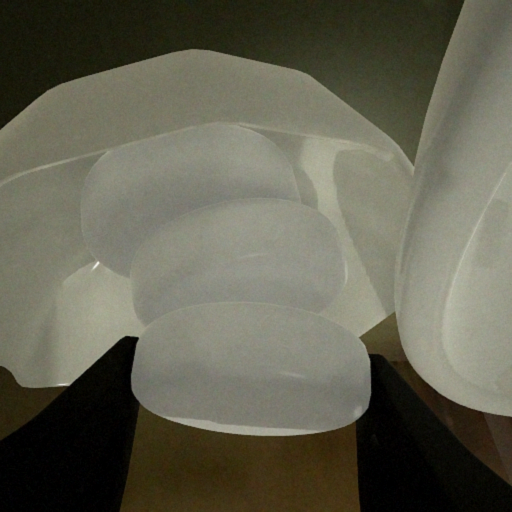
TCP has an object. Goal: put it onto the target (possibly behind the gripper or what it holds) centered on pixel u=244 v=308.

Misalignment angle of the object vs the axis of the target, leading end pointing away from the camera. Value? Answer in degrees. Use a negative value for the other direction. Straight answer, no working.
1.1
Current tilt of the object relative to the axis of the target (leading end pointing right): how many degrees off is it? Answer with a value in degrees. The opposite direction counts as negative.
14.2
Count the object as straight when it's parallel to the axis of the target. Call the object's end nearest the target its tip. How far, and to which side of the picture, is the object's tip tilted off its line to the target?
14.2° to the right
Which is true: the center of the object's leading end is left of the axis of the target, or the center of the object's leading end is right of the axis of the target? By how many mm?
Right, 0.4 mm
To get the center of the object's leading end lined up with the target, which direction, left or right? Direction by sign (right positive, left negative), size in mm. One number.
-0.4
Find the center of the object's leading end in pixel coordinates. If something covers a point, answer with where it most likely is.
[253, 344]
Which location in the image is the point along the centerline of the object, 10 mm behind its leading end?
[249, 395]
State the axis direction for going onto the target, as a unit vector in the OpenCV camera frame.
[-0.18, -0.85, 0.49]
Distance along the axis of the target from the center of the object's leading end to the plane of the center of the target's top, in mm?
7.9 mm
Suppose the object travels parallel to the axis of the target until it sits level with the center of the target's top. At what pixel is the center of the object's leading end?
[246, 308]
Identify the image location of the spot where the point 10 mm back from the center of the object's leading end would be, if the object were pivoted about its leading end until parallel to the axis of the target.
[263, 395]
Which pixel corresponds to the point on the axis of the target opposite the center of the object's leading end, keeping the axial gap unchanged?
[251, 345]
